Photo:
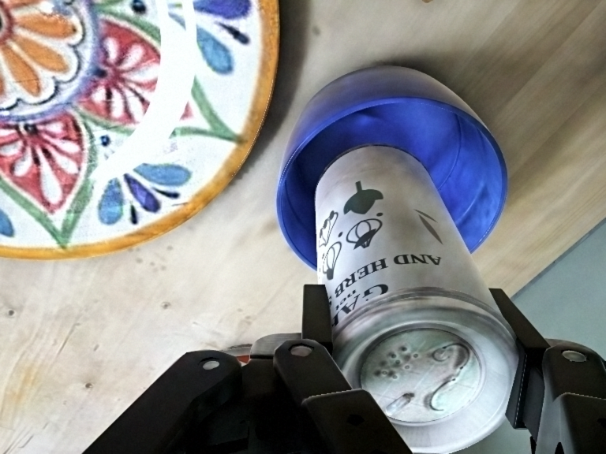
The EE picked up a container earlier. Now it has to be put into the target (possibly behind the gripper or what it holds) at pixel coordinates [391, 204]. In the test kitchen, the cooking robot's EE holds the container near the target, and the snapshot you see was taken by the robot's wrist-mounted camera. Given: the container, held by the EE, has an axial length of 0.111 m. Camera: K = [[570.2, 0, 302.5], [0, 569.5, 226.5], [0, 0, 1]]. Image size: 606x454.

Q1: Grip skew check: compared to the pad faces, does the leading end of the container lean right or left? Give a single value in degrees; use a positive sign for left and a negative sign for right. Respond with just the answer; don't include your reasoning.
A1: -0.5
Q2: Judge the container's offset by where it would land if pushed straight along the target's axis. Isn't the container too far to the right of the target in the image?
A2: No
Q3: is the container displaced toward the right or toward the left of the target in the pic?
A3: toward the left
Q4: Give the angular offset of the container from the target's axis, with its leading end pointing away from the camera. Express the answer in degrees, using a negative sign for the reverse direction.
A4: 10.5
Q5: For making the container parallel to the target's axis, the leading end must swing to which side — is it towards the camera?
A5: yes
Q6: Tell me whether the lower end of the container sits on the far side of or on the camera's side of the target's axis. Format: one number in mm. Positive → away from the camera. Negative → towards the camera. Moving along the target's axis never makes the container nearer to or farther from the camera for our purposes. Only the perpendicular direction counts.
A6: -22.4
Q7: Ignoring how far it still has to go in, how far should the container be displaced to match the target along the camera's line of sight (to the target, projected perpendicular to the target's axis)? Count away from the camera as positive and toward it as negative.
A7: +22.4 mm
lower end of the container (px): (374,200)
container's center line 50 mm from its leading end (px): (389,262)
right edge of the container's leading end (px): (434,185)
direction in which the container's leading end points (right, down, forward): [0.01, -0.46, 0.89]
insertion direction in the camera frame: [-0.02, -0.61, 0.79]
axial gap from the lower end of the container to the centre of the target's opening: 24.5 mm
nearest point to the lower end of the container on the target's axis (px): (399,237)
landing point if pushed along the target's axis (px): (367,169)
